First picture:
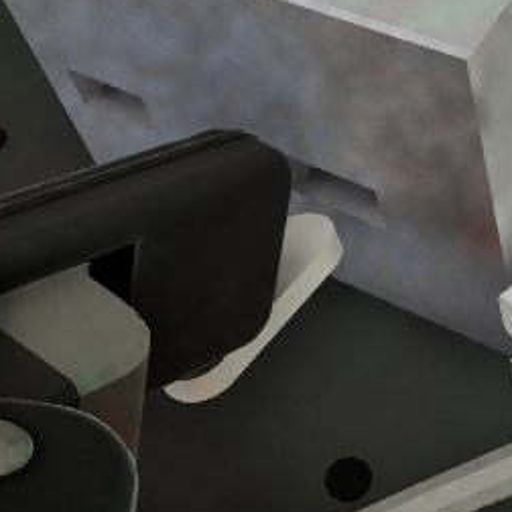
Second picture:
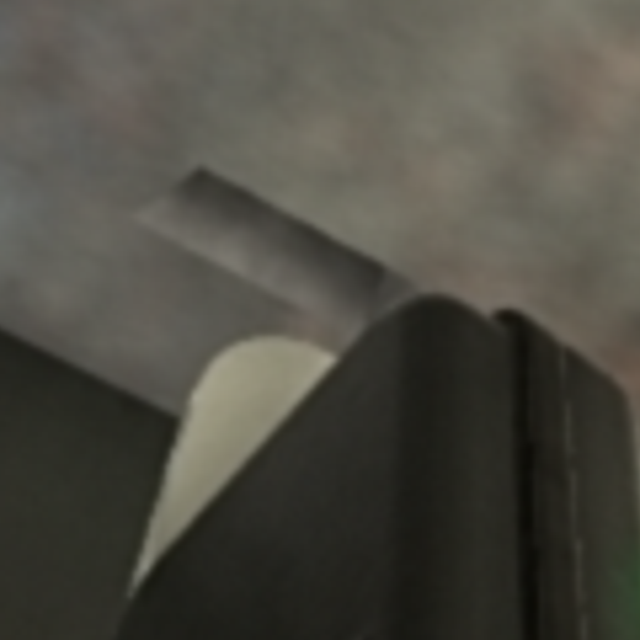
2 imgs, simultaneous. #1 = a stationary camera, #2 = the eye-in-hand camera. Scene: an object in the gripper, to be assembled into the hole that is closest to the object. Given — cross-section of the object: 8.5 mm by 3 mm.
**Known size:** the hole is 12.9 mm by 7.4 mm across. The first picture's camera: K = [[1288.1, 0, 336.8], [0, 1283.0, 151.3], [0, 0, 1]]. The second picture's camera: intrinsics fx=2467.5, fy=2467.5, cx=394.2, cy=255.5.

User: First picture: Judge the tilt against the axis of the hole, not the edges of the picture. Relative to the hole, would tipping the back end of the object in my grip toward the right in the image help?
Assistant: Yes

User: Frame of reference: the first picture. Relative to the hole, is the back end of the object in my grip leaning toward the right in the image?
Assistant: No

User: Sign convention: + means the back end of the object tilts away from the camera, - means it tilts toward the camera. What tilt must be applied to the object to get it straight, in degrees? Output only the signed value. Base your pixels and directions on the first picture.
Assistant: +8

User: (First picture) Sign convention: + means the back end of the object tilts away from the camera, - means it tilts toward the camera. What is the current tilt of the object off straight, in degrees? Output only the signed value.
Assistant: -8

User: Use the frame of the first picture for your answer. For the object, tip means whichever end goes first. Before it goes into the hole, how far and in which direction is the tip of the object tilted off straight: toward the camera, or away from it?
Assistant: 8° away from the camera

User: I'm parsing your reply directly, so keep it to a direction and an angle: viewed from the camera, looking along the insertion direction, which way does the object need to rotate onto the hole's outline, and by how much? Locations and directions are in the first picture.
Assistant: clockwise 15°

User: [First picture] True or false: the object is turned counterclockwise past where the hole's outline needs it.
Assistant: True

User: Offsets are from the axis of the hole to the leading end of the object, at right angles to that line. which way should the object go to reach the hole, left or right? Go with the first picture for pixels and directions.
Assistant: left

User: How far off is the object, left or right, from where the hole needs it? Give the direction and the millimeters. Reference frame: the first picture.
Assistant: 1.3 mm right

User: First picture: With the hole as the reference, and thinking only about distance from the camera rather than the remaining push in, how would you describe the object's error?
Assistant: Closer to the camera than the target
